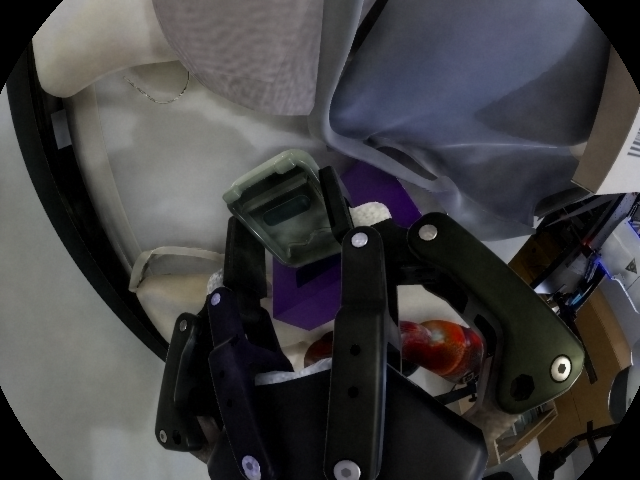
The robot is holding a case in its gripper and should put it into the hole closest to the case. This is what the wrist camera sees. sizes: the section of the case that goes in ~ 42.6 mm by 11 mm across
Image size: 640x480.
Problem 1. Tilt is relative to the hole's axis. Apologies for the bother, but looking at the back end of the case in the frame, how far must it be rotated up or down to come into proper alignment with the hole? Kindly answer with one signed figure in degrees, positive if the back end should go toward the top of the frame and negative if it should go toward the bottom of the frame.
-13.1°

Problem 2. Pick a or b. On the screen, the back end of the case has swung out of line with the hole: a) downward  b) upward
b

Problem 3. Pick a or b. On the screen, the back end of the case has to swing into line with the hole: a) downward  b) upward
a

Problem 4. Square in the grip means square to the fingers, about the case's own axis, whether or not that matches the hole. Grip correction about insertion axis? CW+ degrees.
-5.2°

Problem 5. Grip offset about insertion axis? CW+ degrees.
+5.2°

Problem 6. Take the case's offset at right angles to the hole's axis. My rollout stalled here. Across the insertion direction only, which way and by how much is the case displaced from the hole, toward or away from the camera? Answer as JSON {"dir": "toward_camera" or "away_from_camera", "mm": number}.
{"dir": "away_from_camera", "mm": 1.8}

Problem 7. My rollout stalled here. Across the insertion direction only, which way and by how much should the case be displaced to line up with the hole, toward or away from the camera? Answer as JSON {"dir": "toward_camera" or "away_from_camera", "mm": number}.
{"dir": "toward_camera", "mm": 1.8}

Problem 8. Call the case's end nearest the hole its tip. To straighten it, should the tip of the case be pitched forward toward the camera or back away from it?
The tip should be pitched forward toward the camera.

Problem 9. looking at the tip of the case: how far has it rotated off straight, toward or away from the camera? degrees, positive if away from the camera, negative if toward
+3.3°

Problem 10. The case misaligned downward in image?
No

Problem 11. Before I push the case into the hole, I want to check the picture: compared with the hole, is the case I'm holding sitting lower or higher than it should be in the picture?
higher

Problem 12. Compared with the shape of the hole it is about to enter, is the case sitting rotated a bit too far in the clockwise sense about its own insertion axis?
Yes
